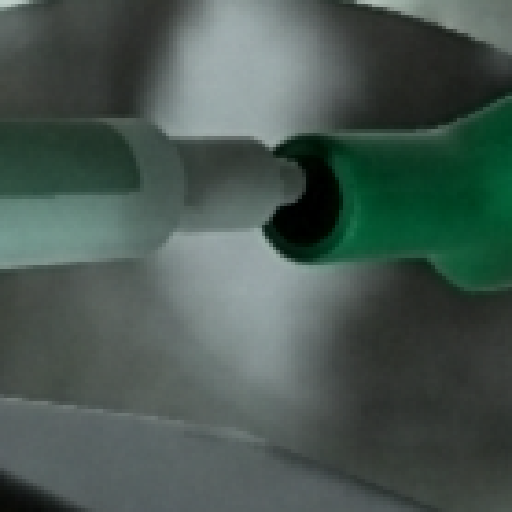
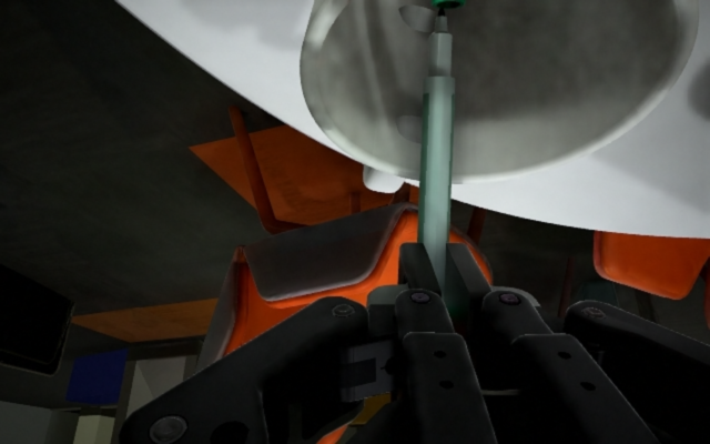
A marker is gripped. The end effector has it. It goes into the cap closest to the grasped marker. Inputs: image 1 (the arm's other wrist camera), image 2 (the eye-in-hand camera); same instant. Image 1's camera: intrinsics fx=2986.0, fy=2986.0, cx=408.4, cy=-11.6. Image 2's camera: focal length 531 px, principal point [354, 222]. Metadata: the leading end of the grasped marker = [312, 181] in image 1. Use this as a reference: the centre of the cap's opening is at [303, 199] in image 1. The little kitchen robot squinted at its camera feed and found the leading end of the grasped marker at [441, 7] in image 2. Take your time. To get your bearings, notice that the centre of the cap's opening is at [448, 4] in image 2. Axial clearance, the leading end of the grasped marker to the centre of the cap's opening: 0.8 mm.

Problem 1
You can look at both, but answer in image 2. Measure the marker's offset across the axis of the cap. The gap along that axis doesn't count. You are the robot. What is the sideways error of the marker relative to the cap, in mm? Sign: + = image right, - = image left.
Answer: -2.0 mm
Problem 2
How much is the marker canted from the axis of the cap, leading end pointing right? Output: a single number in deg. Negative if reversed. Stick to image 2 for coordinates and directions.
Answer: 1
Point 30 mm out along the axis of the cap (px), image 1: [42, 214]
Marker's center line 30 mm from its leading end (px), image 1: [51, 190]
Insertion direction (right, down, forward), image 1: [0.57, 0.02, 0.82]
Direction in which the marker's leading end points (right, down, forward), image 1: [0.57, 0.03, 0.82]
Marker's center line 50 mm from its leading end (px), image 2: [435, 171]
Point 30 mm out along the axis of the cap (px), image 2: [445, 104]
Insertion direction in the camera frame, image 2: [0.01, -1.00, -0.10]
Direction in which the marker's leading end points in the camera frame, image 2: [0.02, -0.99, -0.10]
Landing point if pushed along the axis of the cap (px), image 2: [441, 4]
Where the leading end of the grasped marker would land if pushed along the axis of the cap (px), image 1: [318, 180]
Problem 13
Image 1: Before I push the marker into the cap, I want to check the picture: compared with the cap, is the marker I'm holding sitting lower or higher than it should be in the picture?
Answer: higher
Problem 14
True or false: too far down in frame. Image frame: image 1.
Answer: False
